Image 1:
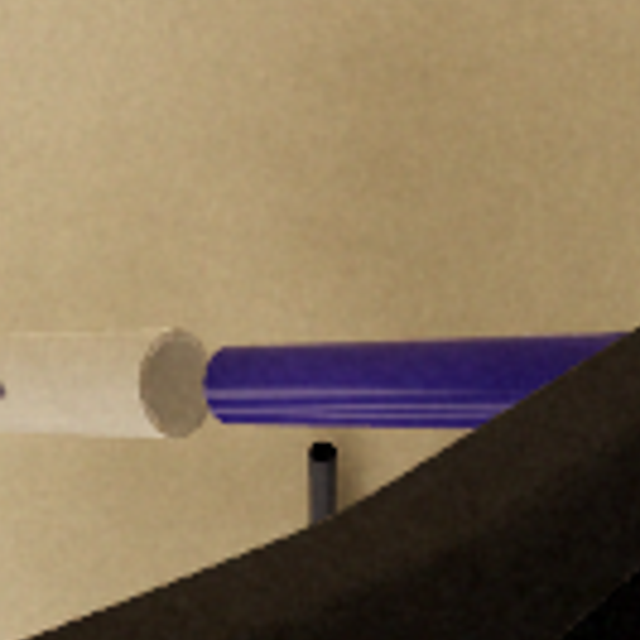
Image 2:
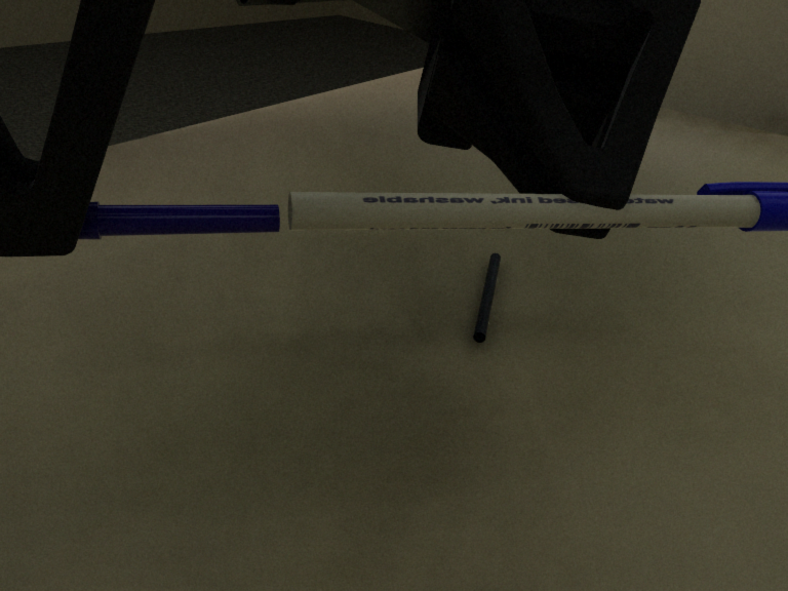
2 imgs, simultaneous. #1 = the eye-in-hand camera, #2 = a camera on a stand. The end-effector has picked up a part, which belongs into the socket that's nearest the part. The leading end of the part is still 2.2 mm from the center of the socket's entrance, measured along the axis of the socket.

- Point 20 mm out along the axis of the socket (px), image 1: (395, 384)
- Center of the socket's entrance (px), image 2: (290, 211)
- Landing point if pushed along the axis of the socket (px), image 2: (288, 218)

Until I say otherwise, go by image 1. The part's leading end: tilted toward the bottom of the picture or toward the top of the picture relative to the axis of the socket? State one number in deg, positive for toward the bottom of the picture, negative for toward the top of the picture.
1

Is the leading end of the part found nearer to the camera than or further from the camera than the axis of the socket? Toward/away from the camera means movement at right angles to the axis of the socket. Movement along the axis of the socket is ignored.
Further

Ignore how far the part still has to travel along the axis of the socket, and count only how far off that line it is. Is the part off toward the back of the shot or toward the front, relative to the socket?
Toward the back
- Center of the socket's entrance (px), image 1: (177, 383)
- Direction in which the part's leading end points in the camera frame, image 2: [0.97, -0.04, 0.26]
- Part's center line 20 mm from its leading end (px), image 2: (183, 219)
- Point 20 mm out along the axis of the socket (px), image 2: (193, 211)
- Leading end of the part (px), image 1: (230, 385)
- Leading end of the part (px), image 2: (278, 218)
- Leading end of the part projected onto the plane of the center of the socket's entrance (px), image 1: (208, 384)
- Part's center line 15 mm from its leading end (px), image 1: (392, 383)

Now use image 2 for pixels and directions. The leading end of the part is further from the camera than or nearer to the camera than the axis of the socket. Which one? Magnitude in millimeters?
Further, 3.1 mm

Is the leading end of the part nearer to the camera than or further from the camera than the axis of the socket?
Further

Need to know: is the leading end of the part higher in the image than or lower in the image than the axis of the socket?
Lower
